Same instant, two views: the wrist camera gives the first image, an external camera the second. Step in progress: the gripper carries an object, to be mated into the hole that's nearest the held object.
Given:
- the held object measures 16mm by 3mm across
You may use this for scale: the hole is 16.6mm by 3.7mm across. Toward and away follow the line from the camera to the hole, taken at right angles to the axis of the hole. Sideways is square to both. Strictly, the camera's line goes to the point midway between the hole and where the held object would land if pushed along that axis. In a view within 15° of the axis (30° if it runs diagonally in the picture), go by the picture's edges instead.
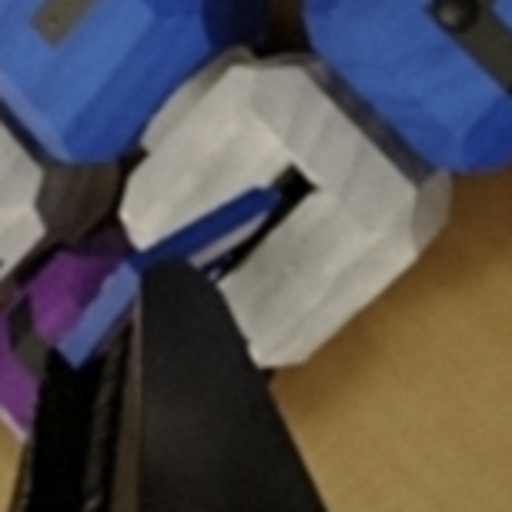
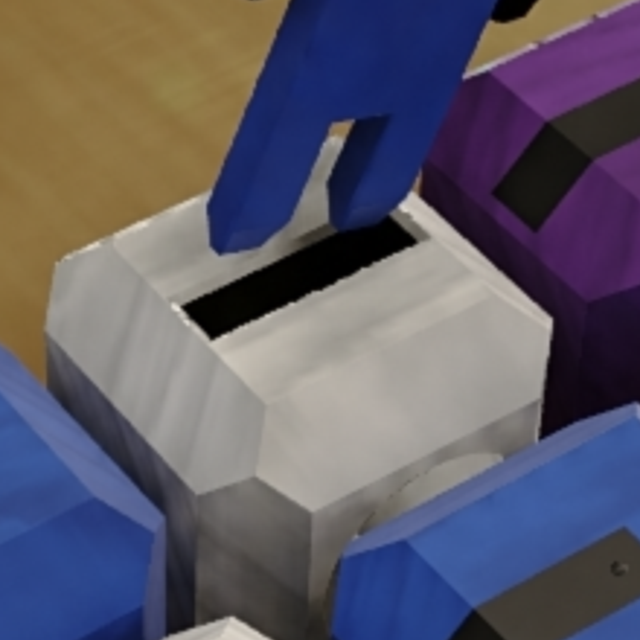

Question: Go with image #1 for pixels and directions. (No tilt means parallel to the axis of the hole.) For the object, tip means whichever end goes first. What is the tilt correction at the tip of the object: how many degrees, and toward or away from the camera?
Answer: 20° away from the camera

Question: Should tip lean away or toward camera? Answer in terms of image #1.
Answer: away

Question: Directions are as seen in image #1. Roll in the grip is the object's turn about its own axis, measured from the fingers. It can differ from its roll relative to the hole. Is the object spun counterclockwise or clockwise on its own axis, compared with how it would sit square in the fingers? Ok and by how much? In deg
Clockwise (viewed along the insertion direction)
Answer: Counterclockwise, 1°

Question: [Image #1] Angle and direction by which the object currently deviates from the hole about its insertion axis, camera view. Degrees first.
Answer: 2° counterclockwise

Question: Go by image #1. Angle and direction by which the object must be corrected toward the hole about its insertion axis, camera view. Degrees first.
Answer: 2° clockwise

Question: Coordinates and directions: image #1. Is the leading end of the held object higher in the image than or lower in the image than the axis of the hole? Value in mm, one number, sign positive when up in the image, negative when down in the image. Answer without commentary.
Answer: 0

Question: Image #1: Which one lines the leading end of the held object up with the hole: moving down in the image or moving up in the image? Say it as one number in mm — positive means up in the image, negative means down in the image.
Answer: 0

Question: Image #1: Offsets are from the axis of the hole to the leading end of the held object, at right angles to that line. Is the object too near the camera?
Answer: Yes
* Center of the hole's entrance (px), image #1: [250, 227]
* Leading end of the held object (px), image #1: [244, 230]
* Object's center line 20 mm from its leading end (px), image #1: [114, 308]
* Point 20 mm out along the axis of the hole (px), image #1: [174, 274]
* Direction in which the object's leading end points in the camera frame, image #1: [0.68, -0.23, 0.70]
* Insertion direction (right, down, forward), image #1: [0.46, -0.04, 0.89]
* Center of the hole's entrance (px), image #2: [300, 268]
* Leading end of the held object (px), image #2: [293, 236]
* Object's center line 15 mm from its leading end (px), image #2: [373, 51]
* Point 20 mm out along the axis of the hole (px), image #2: [310, 35]
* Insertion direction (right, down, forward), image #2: [0.05, 0.71, 0.71]
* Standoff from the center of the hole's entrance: 3 mm
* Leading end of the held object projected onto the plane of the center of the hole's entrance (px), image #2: [292, 271]
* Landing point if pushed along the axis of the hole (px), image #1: [254, 223]
